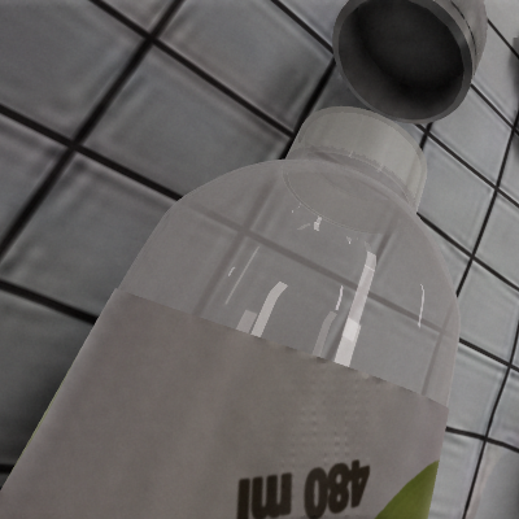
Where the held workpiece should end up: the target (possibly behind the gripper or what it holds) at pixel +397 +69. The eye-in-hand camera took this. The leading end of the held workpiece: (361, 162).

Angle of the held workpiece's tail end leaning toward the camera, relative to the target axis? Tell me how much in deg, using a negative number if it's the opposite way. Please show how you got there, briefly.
If it were straight, the held workpiece would be seen about 60° from end-on
It's seen about 53° from end-on
Its tail end leans 60 - 53 = 7° toward the camera, so its leading end points away from the camera
Final answer: 7

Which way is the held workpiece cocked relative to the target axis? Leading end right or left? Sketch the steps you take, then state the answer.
Leading end at (361, 162)
50 mm back along its center line: (292, 339)
If it were straight, that would be at (277, 332)
The difference has a component of 14.7 px right
At about 4.37 px/mm, that's 14.7 / 4.37 = 3.4 mm
Its tail end leans asin(3.4 / 50) = 4° that way, so its leading end points left
Final answer: Left

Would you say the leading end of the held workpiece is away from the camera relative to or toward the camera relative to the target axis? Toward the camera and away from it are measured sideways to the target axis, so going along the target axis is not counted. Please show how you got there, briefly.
Leading end at (361, 162), target at (397, 69)
Gap along the axis ≈ 31.5 mm
Pushed straight in, it lands at (403, 76)
Its miss has a component of 3.8 px away from the camera
Scale that way ≈ 2.77 px/mm
Offset = 3.8 / 2.77 = 1.4 mm
Final answer: Away

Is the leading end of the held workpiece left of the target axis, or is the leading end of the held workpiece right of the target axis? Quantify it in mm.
Right, 2.4 mm

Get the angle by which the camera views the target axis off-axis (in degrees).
45 degrees
